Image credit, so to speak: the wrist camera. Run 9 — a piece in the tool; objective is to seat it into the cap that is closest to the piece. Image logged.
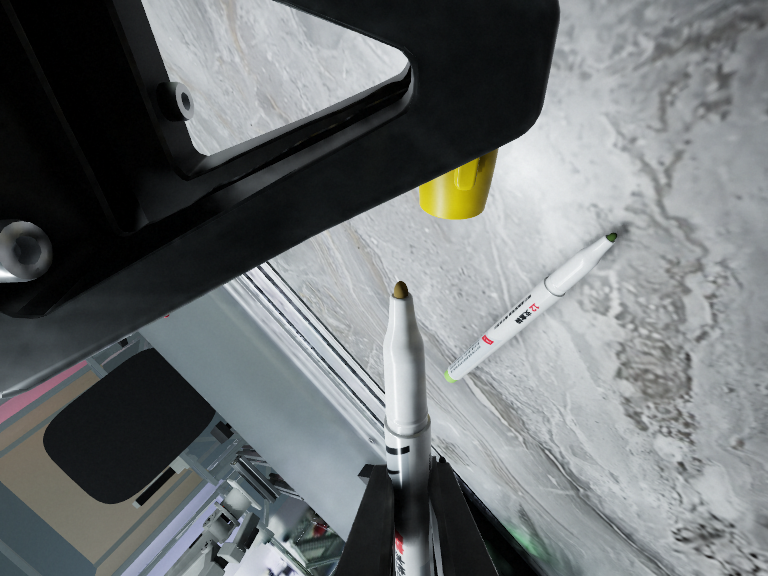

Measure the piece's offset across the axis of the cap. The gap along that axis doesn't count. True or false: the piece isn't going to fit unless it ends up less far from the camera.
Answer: False
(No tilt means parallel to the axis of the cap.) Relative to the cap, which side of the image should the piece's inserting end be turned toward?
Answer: Right
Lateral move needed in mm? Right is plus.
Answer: 7.8 mm
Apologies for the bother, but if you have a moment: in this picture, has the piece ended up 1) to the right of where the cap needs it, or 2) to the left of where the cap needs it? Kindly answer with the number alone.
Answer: 2
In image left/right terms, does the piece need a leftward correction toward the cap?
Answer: No
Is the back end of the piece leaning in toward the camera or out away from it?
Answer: toward
